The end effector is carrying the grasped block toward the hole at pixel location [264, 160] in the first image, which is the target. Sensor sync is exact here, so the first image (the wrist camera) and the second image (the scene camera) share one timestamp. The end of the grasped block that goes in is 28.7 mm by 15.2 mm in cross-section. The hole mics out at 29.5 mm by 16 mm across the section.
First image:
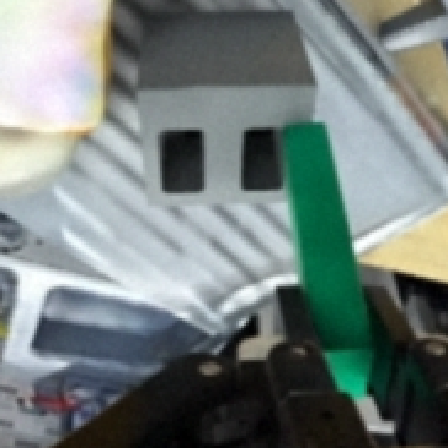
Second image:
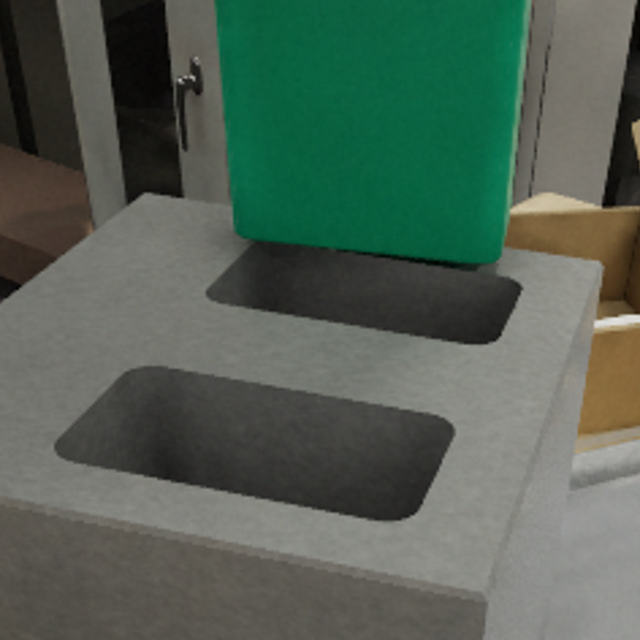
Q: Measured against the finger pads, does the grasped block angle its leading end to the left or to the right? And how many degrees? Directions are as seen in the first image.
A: 1° left
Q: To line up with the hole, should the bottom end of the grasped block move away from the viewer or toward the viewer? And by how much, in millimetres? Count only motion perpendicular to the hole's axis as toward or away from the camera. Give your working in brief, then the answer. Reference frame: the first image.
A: The first image: leading end at (305, 154), hole at (264, 160)
The second image: leading end at (375, 224), hole at (367, 289)
Let g be the gap along the axis, d the offset away from the first image's camera, and s the offset to the right in the first image
s ≈ 14.7 mm
In the first image it looks -0.1 mm out along the axis: 0.66 g + 0.75 d - 0.04 s = -0.1
In the second image it looks 6.8 mm out along the axis: 0.91 g - 0.03 d + 0.41 s = 6.8
Solving: g = 0.8 mm, d = -0.1 mm
So: 0.1 mm away
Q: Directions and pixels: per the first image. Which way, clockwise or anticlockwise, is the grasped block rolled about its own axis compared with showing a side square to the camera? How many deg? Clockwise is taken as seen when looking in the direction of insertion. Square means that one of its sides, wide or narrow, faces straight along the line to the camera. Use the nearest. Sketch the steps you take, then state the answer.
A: Across its leading end, its midline runs from (283, 156) to (326, 152)
Square to the camera, that would run from (283, 158) to (326, 150)
So it's rolled about 7° clockwise
So: 7° clockwise
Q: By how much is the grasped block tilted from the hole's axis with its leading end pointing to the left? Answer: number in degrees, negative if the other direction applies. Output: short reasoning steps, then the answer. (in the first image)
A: Leading end at (305, 154)
50 mm back along its center line: (323, 262)
If it were straight, that would be at (329, 261)
The difference has a component of 6.2 px to the left
At about 3.34 px/mm, that's 6.2 / 3.34 = 1.9 mm
Its rear end leans asin(1.9 / 50) = 2° that way, so its leading end points to the right
So: -2
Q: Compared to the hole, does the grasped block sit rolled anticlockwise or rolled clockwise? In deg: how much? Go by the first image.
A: 7° anticlockwise
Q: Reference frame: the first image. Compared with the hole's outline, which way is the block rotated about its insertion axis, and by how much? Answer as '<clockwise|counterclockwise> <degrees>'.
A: counterclockwise 7
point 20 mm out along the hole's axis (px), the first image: (270, 199)
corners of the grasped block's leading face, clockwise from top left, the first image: (282, 124), (326, 120), (325, 181), (285, 185)
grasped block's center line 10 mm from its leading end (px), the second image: (376, 127)
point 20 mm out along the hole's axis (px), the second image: (368, 68)
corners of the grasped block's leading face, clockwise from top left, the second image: (264, 183), (511, 209), (499, 268), (228, 239)
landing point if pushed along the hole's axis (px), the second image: (375, 232)
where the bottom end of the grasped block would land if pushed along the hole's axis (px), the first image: (304, 152)
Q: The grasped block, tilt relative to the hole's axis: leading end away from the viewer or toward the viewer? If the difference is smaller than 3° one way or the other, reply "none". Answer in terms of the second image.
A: none
